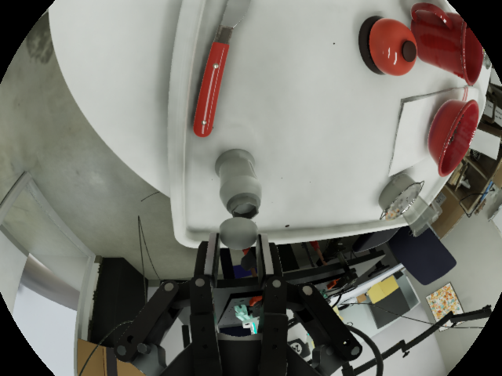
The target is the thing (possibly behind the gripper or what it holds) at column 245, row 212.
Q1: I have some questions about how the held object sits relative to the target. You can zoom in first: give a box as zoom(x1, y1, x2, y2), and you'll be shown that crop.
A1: zoom(190, 170, 290, 270)
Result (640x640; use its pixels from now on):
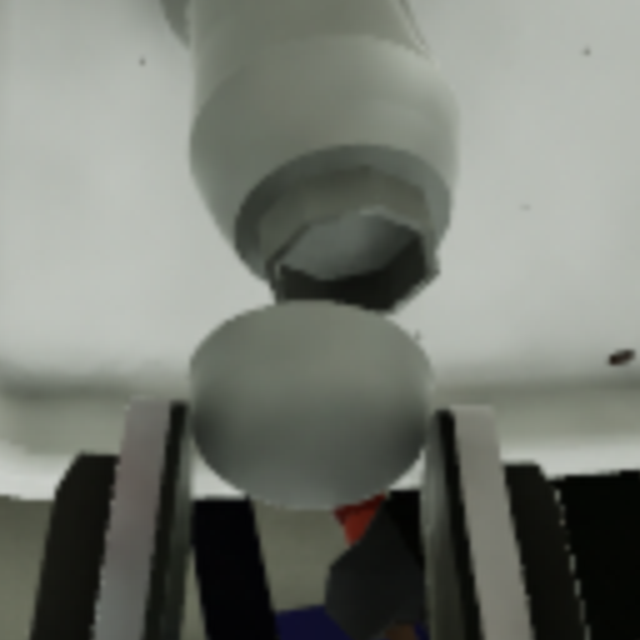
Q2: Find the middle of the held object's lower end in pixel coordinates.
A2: (310, 385)
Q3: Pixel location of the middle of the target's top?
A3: (354, 270)
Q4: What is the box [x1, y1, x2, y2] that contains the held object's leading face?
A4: [188, 301, 432, 458]
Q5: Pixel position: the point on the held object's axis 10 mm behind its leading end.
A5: (309, 451)
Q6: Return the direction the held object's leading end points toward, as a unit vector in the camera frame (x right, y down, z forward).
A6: [-0.04, -0.60, 0.80]
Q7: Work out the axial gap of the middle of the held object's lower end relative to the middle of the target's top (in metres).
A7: 0.0163 m
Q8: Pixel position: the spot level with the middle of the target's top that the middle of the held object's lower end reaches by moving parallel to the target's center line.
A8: (292, 285)
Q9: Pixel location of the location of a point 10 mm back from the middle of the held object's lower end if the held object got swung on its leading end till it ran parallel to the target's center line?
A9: (323, 454)
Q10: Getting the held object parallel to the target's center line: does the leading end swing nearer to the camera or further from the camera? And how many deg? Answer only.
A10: Nearer, 5.8°
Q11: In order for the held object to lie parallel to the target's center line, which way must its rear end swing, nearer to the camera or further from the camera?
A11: Further
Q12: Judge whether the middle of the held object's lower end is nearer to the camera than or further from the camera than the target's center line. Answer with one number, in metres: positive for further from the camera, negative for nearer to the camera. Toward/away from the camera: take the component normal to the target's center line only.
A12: 0.0006
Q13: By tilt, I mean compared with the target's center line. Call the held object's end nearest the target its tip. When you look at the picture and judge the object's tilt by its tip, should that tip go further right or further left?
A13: The tip should go further left.
